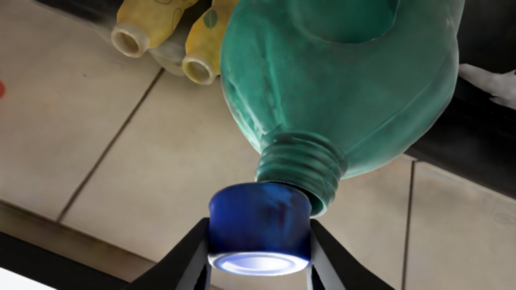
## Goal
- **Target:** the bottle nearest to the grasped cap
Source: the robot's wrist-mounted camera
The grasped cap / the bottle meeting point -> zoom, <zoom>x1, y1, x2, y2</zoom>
<zoom>170, 90, 370, 290</zoom>
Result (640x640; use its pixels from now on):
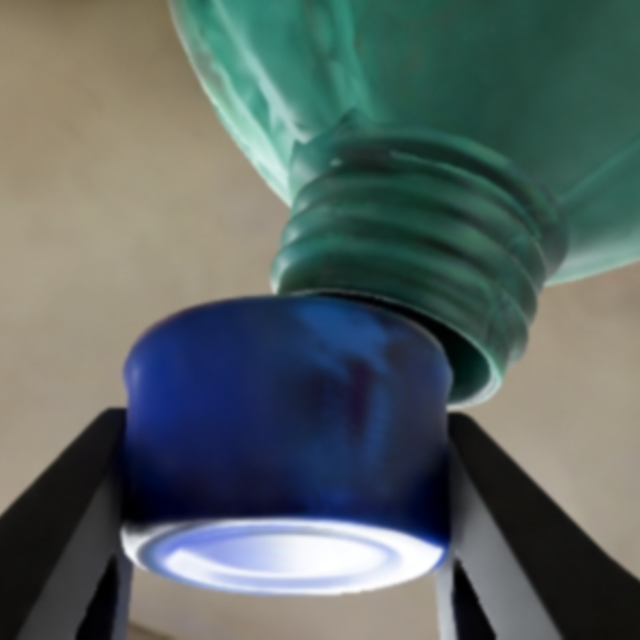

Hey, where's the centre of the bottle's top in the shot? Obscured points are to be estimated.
(382, 352)

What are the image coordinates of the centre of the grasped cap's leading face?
(287, 366)

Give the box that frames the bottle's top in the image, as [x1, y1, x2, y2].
[269, 286, 503, 409]

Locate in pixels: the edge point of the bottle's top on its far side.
(364, 395)

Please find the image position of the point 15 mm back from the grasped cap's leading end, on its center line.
(285, 506)

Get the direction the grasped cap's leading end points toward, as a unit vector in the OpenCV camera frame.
[0.02, -0.83, 0.56]

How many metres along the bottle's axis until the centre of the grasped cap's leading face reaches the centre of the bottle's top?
0.0068 m

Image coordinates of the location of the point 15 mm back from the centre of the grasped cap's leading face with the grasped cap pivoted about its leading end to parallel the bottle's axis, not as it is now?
(240, 498)

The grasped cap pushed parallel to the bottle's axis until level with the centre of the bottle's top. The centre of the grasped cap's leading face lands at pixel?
(306, 313)

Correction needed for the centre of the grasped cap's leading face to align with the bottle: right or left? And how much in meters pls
0.0094 m right

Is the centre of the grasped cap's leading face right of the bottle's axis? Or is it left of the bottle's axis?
left

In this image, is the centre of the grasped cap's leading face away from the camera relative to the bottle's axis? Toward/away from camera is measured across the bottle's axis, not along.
no

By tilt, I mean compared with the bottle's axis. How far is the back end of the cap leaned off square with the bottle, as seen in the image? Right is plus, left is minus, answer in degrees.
18°

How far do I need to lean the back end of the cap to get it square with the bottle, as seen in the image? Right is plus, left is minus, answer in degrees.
-18°

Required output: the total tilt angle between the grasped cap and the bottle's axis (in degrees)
18
